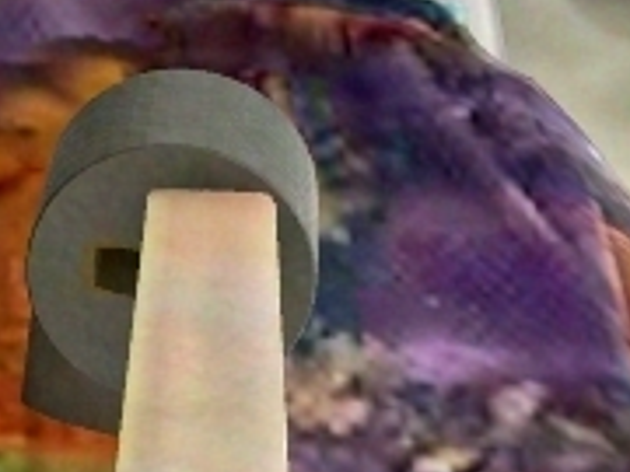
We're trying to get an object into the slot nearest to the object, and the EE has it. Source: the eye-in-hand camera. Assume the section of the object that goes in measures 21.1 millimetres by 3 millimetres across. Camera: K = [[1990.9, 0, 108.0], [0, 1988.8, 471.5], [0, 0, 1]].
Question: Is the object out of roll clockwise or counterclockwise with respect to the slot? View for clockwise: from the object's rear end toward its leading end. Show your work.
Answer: Across its leading end, its midline runs from (151, 193) to (273, 200)
Matched to the slot, that would run from (151, 186) to (272, 207)
So it's rolled about 7° counterclockwise
Answer: counterclockwise
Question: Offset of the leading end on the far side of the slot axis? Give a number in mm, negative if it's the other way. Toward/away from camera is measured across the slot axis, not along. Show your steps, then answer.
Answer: Leading end at (212, 197), slot at (170, 279)
Gap along the axis ≈ 1.1 mm
Pushed straight in, it lands at (212, 194)
Its miss has a component of 89.9 px toward the camera
Scale that way ≈ 5.29 px/mm
Offset = 89.9 / 5.29 = 17.0 mm
Answer: -17.0
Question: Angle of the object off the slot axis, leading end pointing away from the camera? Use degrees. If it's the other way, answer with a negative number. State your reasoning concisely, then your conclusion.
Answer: If it were straight, the object would be seen about 26° from end-on
It's seen about 20° from end-on
Its rear end leans 26 - 20 = 6° toward the camera, so its leading end points away from the camera
Answer: 6
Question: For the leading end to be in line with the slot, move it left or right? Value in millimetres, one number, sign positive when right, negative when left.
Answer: -5.5
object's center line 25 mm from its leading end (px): (210, 251)
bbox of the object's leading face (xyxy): [151, 187, 272, 207]
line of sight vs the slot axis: 28°
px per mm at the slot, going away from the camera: 5.1
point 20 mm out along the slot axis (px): (162, 336)
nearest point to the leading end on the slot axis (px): (169, 282)
